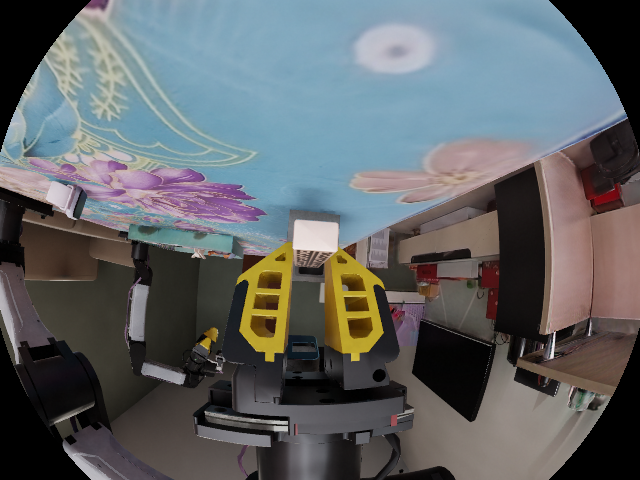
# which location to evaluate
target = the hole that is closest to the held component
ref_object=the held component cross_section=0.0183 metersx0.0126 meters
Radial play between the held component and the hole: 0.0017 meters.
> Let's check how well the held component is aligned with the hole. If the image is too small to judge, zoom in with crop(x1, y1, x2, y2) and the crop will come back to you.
crop(260, 210, 360, 310)
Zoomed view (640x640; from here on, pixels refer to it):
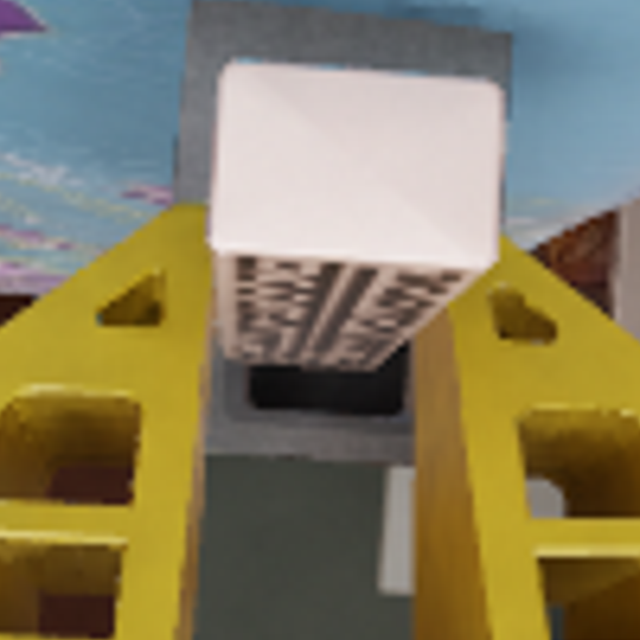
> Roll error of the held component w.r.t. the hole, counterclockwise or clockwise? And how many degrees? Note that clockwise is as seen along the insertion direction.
counterclockwise, 1°
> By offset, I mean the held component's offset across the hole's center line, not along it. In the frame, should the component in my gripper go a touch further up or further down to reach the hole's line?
down
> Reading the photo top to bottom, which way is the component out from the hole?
Toward the top
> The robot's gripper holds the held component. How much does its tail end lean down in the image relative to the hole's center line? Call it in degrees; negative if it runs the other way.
-4
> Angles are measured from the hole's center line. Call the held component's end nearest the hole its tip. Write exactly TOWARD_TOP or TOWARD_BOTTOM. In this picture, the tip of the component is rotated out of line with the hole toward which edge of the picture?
TOWARD_BOTTOM
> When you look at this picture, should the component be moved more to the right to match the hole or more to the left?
right
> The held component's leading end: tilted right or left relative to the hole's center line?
left
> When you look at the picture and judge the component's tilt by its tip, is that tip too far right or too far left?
The tip is too far left.
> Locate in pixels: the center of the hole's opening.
x=337, y=348
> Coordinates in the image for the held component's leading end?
x=301, y=312
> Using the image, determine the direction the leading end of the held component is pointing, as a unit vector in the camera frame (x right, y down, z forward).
[-0.10, 0.20, 0.98]
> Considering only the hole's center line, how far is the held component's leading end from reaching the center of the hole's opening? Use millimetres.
Can't tell exactly from nearly end-on: about 1 to 19 mm. A side view would help.
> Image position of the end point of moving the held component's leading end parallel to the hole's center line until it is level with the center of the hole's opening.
x=301, y=314
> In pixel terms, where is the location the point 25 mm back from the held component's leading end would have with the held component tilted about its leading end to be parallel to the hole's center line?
x=303, y=298
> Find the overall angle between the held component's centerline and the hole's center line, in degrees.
4°
